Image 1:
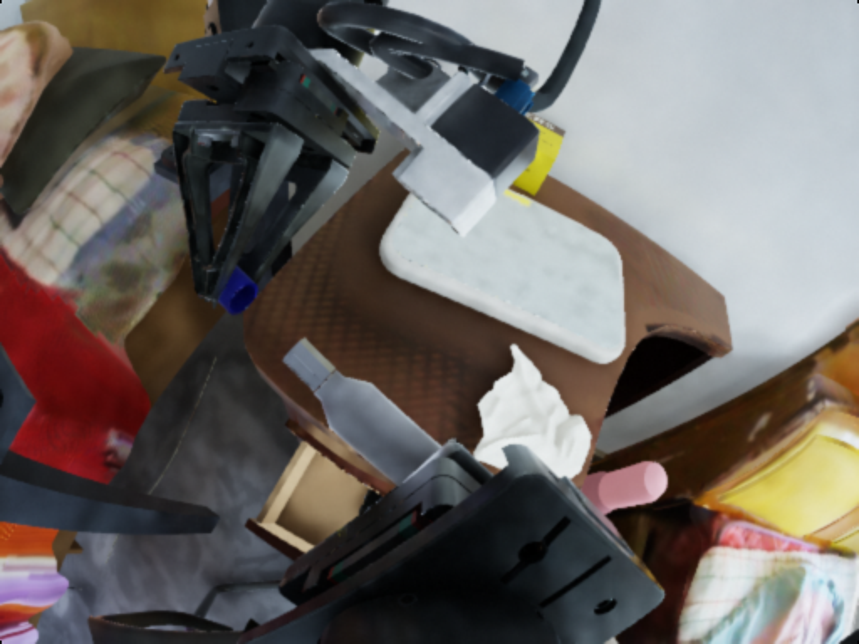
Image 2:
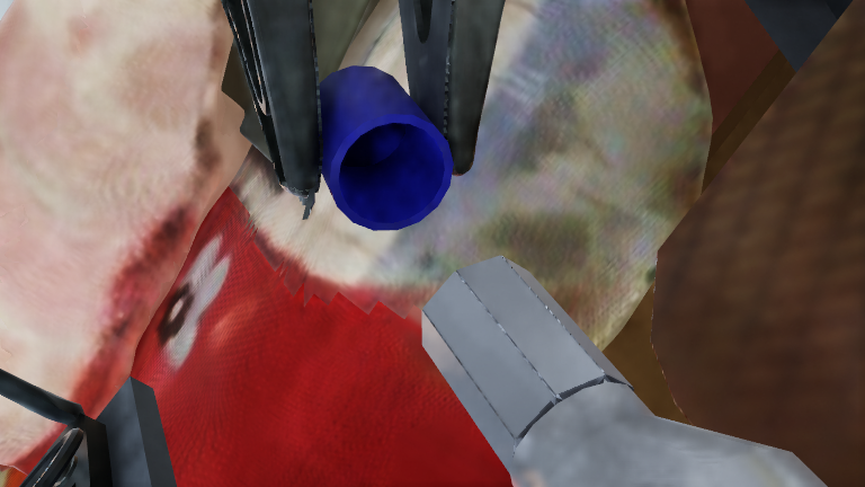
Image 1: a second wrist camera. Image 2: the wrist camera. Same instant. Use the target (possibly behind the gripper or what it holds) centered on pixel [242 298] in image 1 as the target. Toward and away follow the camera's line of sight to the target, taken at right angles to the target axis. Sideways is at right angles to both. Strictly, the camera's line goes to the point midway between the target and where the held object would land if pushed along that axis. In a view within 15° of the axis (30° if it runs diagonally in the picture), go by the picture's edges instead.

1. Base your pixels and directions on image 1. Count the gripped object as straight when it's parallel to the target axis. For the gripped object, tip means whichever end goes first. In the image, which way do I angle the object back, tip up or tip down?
Tip down
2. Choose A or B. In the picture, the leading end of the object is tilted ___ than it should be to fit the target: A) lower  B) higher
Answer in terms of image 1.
B
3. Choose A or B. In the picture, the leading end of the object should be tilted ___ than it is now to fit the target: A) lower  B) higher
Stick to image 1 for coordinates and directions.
A
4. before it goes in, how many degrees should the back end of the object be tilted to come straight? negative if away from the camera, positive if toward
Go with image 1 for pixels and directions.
+13°
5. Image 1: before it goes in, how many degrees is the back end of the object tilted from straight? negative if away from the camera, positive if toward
-13°
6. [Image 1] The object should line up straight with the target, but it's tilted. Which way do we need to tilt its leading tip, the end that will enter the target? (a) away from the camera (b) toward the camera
a
